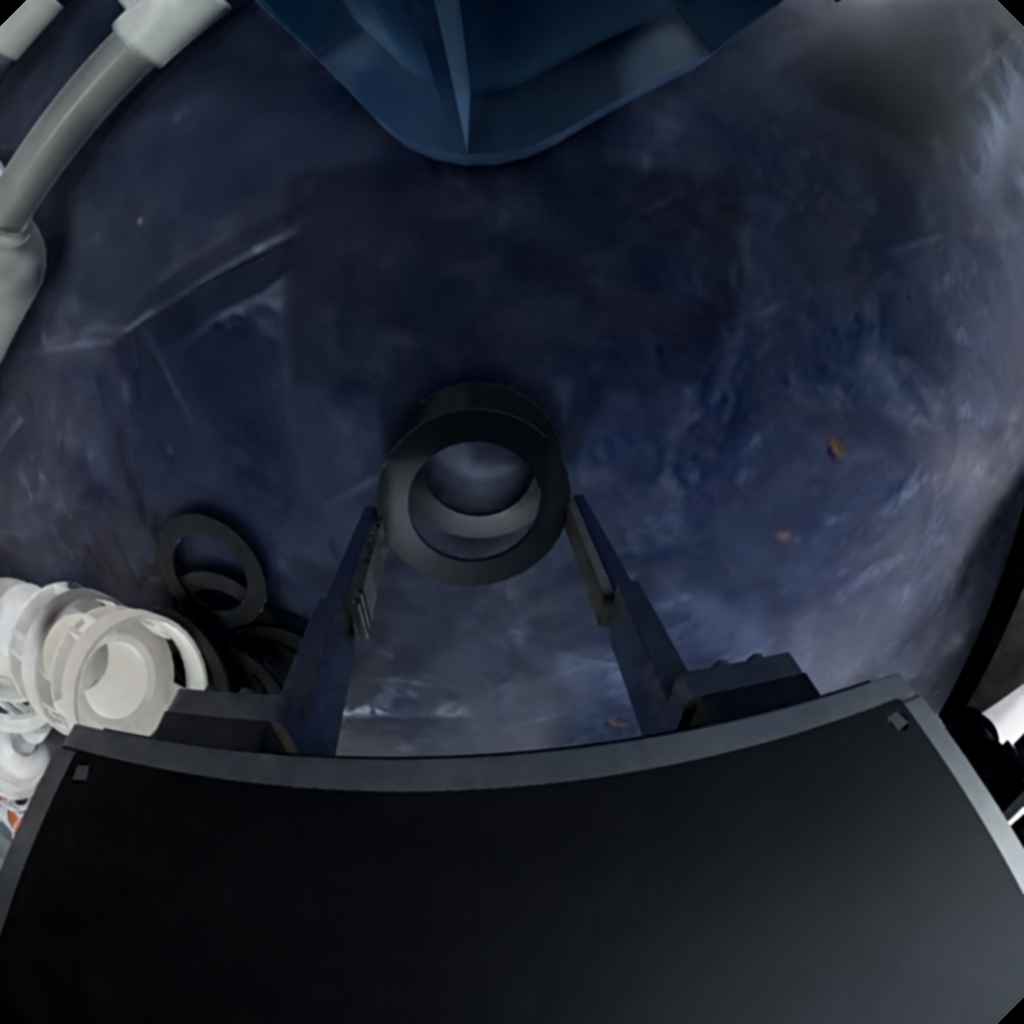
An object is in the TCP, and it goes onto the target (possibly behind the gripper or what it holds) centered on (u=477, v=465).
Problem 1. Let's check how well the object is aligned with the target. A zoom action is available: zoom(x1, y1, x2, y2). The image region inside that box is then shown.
zoom(270, 290, 640, 660)
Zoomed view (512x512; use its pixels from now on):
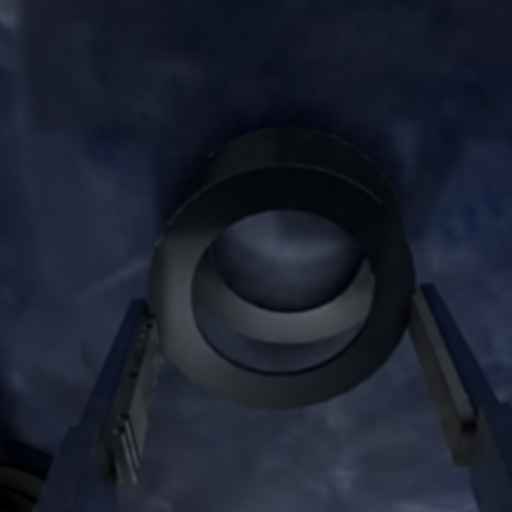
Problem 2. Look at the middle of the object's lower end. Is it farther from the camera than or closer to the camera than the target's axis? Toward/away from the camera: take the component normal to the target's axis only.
Farther
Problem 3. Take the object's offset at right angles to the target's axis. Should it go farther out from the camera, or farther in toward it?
Farther in toward the camera, 2 mm.
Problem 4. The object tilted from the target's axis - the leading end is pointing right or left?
Left
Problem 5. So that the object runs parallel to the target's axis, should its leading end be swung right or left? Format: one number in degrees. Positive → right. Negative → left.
5.3
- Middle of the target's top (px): (287, 243)
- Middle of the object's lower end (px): (282, 294)
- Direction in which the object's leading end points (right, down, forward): [-0.13, -0.45, 0.88]
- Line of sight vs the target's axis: 22.5°
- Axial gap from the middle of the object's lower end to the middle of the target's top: 28 mm
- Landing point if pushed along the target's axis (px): (286, 249)
